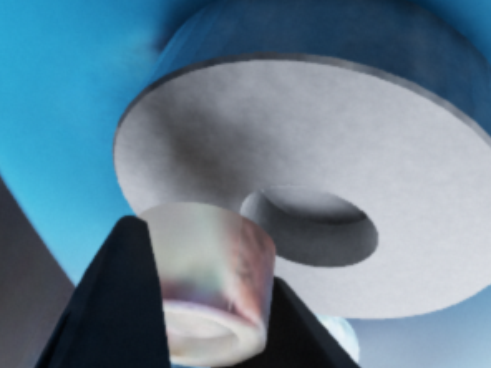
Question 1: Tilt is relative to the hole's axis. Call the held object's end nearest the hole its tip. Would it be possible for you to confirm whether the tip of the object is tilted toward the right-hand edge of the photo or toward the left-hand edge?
It is tilted toward the left-hand edge.
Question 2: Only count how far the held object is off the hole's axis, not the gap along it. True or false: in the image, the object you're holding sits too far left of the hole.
True
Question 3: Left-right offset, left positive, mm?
14.4 mm
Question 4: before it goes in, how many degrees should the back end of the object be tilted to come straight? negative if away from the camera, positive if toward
-4.2°
